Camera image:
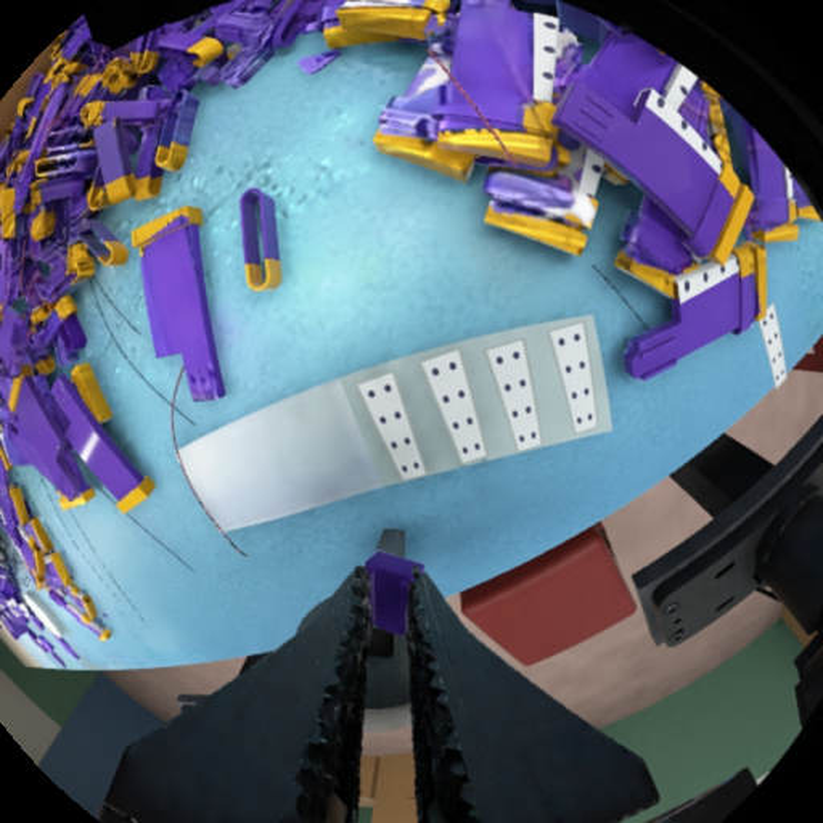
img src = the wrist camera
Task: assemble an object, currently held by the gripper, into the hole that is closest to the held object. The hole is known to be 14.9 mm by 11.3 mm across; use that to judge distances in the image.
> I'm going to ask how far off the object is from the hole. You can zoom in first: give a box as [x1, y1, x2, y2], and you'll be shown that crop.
[300, 530, 480, 710]
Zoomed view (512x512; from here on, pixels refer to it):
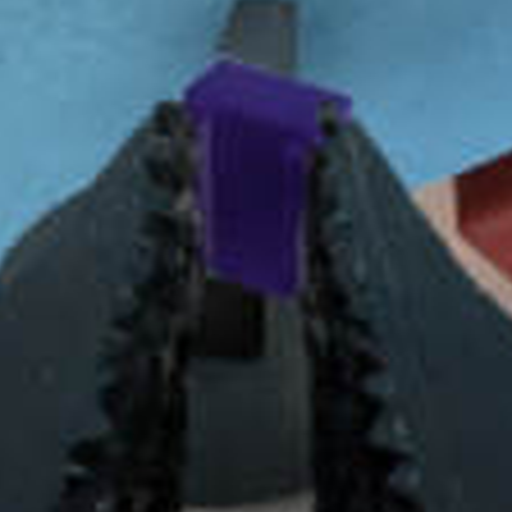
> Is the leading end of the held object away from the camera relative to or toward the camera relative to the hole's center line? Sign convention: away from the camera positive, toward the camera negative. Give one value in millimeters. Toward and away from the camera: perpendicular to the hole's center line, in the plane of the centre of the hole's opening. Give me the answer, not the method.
-2.6
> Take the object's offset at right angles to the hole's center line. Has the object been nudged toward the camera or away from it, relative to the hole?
Toward it
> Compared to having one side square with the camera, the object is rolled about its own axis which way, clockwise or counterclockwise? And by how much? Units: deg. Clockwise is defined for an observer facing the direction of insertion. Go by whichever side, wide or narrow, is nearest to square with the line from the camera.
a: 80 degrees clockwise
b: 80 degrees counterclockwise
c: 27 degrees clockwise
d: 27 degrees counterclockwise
c
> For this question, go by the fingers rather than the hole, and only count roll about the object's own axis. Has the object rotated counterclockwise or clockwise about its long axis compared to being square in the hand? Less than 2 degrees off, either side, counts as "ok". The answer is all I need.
Clockwise
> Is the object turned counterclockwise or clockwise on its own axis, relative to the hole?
Clockwise
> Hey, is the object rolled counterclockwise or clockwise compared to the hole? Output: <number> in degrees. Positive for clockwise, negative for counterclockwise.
21
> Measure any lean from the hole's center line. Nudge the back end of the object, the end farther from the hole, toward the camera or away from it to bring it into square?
Toward the camera
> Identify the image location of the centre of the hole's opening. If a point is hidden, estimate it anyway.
x=204, y=316
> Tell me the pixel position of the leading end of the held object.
x=264, y=269
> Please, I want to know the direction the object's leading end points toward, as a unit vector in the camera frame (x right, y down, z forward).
[-0.04, 0.97, 0.23]
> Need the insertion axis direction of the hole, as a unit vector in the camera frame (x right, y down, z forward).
[-0.04, 0.95, 0.32]
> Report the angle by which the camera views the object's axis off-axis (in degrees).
42 degrees
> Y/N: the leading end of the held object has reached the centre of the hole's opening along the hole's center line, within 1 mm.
No
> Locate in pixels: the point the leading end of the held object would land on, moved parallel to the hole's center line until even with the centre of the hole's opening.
x=264, y=334
